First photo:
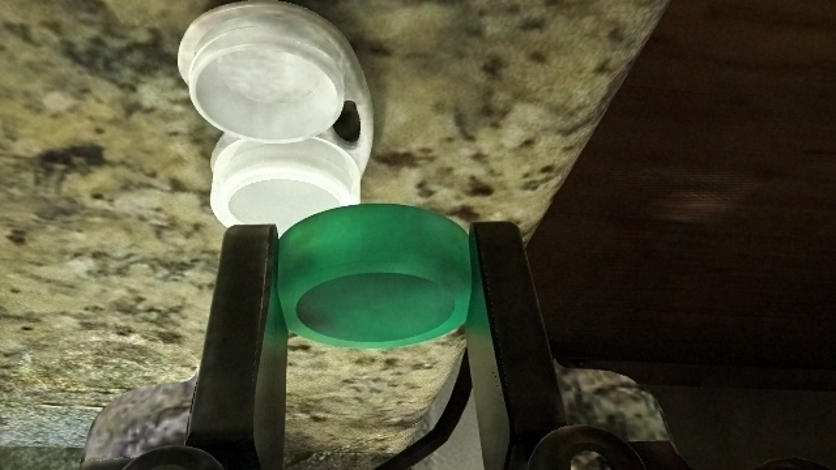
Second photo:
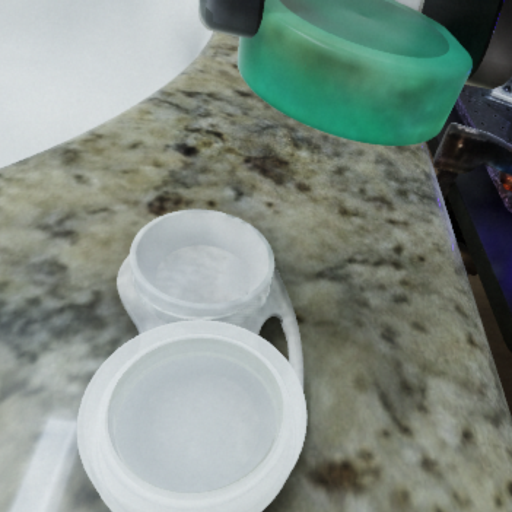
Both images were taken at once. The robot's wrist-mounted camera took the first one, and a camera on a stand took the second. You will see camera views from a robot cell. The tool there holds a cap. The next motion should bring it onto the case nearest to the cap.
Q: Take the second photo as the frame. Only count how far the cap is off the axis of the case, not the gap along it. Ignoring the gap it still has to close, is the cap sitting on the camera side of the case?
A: No

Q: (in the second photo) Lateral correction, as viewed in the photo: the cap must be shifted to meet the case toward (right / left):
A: Left
